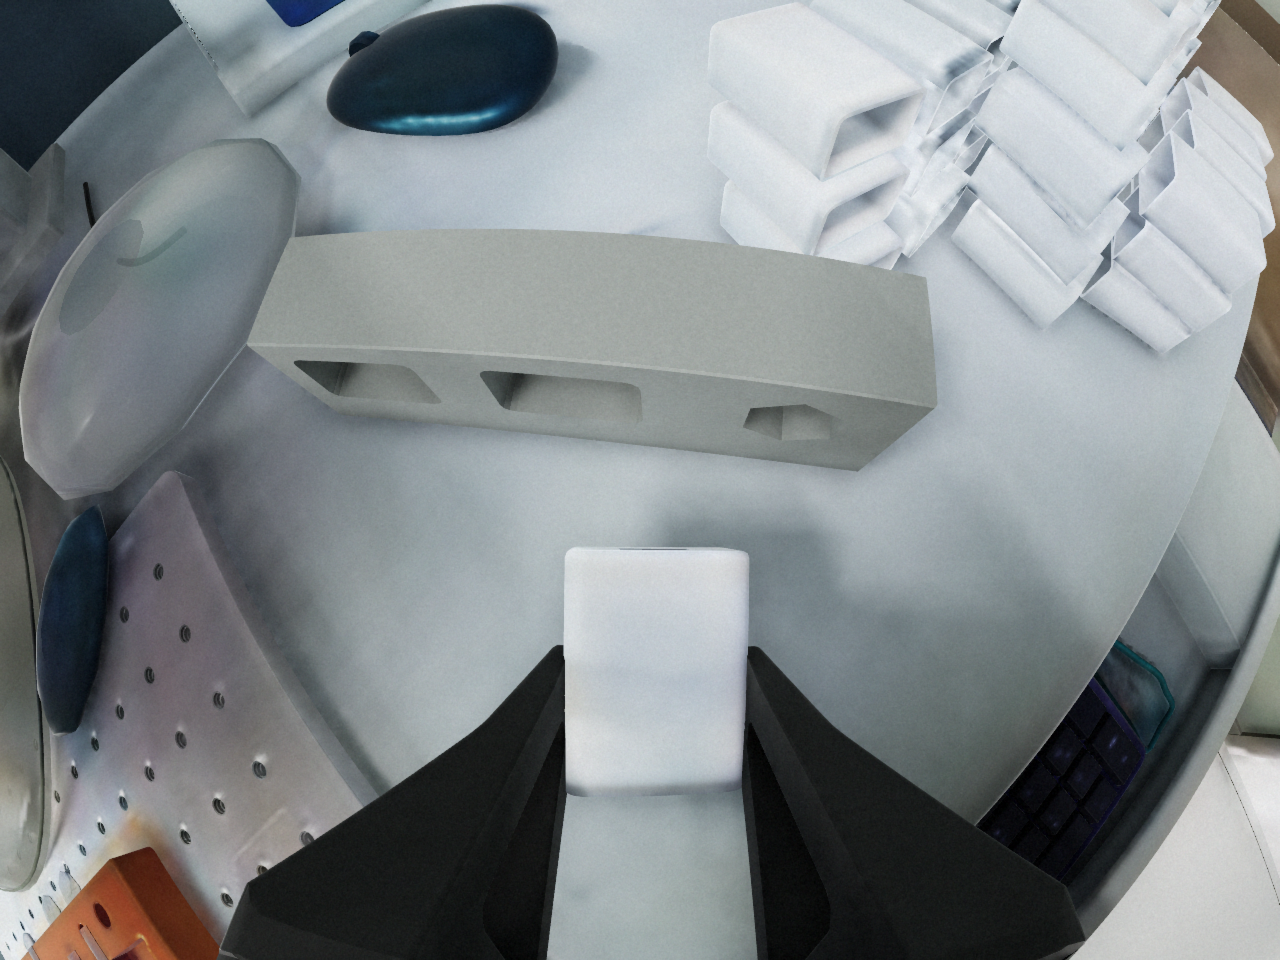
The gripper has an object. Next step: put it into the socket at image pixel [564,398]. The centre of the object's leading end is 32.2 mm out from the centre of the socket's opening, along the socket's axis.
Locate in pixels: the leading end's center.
[654, 549]
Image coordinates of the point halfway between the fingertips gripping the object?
[656, 670]
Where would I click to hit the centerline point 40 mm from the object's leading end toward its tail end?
[651, 746]
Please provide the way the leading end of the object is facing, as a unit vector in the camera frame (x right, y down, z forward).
[0.01, -1.00, 0.08]
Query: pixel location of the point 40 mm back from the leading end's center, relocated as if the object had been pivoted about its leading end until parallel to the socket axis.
[627, 754]
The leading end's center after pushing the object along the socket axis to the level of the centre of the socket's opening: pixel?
[673, 393]
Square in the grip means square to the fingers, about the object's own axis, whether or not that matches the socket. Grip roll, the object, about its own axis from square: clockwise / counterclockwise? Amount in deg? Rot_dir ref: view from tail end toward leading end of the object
clockwise, 6°
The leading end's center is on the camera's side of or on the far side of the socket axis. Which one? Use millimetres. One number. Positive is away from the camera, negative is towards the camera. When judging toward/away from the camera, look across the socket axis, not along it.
-12.1
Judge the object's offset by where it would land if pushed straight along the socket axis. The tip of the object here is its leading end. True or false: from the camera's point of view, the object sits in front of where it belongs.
True
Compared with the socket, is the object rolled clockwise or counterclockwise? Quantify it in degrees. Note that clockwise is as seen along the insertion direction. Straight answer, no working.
clockwise, 7°
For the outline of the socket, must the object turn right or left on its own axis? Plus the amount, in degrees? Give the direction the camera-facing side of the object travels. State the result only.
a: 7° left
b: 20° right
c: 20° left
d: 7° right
a
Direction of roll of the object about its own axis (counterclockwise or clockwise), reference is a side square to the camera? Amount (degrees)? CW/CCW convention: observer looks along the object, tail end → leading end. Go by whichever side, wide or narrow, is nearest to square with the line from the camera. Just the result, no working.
clockwise, 6°
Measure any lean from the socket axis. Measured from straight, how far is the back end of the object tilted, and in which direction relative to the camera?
9°, away from the camera
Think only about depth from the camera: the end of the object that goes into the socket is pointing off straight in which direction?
Toward the camera
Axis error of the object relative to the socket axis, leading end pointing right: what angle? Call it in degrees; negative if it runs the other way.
-7
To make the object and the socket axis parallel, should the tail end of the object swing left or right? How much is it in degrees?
left, 7°
